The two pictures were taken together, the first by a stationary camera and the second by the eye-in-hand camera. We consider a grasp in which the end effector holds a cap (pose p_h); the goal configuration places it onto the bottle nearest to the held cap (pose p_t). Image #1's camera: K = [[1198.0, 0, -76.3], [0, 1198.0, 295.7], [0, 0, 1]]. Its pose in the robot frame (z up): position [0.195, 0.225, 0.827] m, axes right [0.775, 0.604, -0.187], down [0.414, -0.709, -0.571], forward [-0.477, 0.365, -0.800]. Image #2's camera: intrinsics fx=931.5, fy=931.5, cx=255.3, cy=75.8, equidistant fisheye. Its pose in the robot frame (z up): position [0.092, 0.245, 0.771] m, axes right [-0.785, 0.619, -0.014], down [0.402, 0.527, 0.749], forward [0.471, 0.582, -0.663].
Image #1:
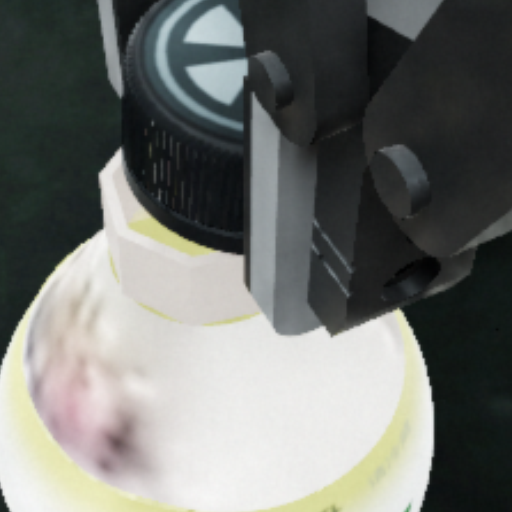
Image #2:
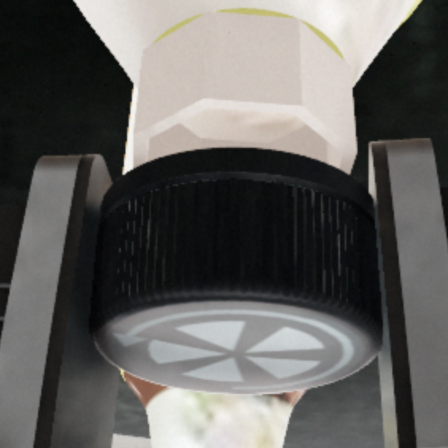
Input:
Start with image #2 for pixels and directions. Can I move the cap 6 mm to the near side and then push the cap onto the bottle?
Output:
No. Swing the cap's rear end 4 degrees to the near side, pivoting on its leading end. Then make that move, and push it straight on.
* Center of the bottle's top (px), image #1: (205, 181)
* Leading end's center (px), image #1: (254, 154)
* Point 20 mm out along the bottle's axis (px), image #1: (205, 61)
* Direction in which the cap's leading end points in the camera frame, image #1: [0.12, 0.59, 0.80]
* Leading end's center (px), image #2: (239, 221)
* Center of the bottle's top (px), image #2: (242, 172)
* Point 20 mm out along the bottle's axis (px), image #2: (237, 336)
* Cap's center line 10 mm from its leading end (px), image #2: (237, 301)
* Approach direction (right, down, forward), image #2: [0.01, -0.75, 0.66]
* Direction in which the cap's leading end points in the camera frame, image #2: [0.01, -0.80, 0.61]
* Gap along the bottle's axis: 3 mm
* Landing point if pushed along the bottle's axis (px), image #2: (239, 202)
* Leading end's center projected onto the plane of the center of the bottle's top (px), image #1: (254, 168)

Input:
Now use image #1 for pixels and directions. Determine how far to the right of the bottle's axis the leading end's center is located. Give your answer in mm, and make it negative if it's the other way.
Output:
+6

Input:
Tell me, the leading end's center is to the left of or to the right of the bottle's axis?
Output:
Right

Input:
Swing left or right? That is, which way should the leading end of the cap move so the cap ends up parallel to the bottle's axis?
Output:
Right

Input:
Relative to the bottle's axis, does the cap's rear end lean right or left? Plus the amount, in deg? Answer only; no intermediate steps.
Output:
4 degrees right

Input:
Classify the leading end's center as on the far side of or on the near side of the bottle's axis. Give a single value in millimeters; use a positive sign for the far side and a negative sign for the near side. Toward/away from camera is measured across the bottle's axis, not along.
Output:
+2

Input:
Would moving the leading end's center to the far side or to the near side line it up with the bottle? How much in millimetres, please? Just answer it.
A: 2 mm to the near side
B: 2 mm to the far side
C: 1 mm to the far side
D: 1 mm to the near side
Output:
A
